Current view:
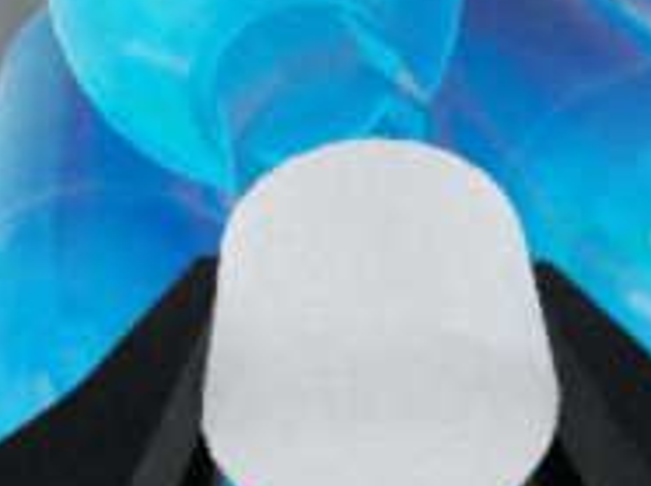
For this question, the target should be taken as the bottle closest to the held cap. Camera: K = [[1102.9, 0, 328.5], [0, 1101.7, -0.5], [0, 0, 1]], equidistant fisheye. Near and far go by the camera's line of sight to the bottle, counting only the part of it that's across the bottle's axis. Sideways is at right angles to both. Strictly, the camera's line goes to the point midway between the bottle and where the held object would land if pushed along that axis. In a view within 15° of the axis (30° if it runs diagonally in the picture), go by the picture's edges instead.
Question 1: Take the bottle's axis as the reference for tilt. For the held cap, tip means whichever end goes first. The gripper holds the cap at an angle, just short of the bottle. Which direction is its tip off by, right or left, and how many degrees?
Right, 13 degrees
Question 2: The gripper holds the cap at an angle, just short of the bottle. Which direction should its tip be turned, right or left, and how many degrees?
Left, 13 degrees
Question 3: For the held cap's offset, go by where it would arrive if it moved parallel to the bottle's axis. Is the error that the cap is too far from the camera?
Yes
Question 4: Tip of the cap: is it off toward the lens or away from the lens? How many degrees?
Toward the lens, 5°
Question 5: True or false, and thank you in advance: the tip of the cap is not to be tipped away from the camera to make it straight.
False
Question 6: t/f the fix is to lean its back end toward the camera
true
